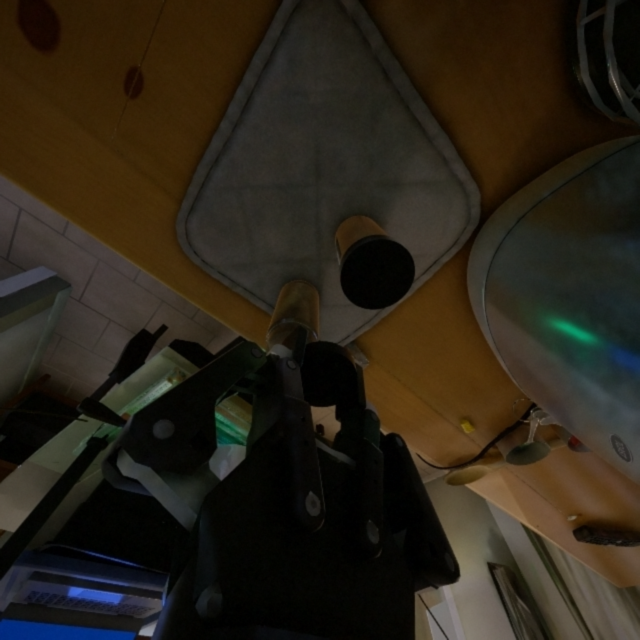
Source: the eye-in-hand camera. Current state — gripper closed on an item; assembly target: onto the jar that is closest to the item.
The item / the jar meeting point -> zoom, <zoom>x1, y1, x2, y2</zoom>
<zoom>220, 250, 430, 460</zoom>
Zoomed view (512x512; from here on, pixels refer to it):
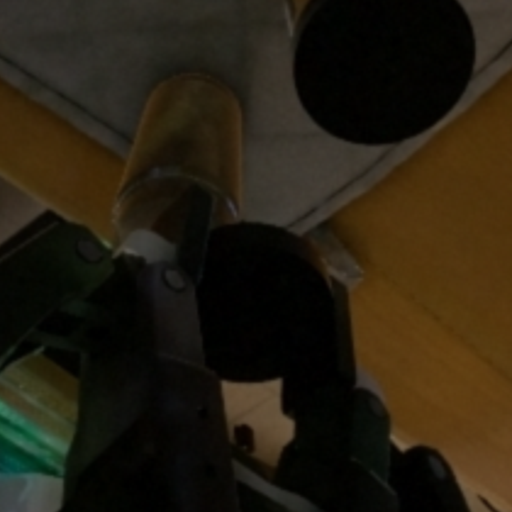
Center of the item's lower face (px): (248, 292)
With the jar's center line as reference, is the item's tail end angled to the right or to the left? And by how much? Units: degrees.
1° right
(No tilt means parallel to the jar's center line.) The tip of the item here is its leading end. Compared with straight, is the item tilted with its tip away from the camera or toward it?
It's tilted with its tip away from the camera.
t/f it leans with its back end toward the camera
true
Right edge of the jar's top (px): (234, 253)
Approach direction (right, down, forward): [0.00, -0.52, 0.85]
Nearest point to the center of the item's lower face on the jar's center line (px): (165, 292)
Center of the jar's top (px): (172, 249)
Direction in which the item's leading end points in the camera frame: [-0.02, -0.42, 0.91]
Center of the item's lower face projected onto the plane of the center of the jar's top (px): (248, 249)
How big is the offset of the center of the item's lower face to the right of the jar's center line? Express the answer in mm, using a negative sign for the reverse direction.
21.8
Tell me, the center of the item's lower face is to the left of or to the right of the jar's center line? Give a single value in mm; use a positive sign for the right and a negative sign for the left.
21.8
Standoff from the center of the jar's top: 17.9 mm
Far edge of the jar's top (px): (170, 295)
